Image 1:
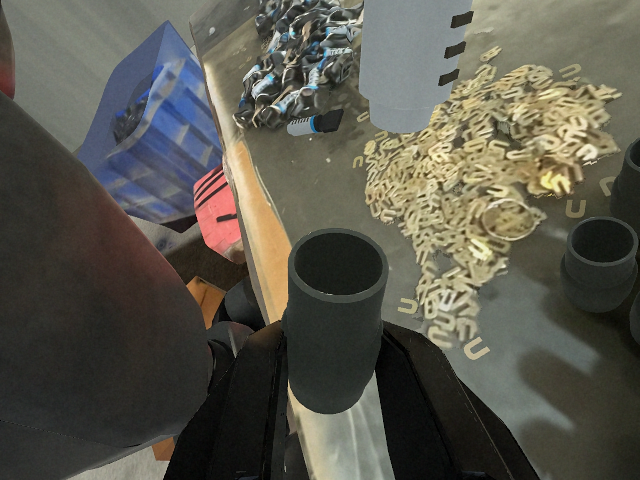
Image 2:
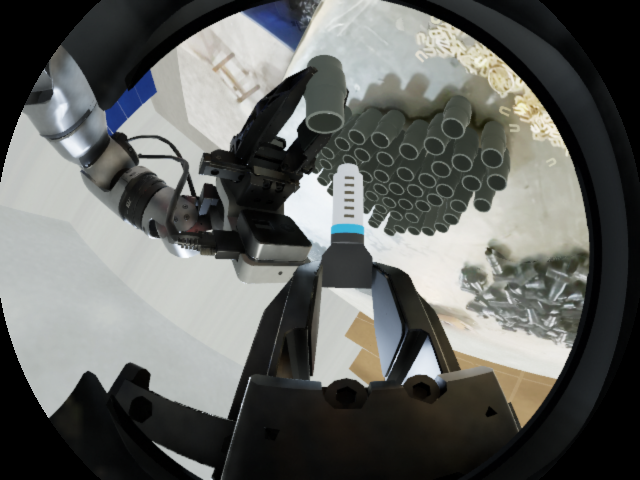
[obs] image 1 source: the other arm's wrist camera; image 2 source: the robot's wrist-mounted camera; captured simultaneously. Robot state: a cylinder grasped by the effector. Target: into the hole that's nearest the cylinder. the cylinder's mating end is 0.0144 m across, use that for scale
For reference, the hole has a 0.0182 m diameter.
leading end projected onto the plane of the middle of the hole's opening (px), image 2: (345, 125)
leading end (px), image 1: (399, 119)
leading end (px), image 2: (348, 167)

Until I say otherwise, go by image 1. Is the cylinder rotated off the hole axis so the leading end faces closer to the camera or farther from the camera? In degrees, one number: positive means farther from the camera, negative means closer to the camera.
+1

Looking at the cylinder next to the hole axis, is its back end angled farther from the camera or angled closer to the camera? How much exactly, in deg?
closer, 1 degree
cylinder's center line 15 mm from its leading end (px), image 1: (414, 18)
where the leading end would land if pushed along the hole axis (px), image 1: (378, 237)
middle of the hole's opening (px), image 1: (338, 259)
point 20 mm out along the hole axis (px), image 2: (325, 154)
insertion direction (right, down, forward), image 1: [-0.02, 0.75, 0.66]

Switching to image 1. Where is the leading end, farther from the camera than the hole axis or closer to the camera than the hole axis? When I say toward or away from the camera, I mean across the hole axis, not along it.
farther

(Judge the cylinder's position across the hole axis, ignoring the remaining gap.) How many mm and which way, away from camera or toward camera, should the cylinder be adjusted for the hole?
8.5 mm toward the camera.
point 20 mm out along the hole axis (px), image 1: (345, 175)
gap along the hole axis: 26.8 mm
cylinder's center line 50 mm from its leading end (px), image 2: (346, 270)

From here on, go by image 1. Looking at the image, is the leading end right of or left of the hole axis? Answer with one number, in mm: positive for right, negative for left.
+7.7

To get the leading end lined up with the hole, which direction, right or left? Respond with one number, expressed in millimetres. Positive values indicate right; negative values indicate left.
-7.7
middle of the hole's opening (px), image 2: (324, 123)
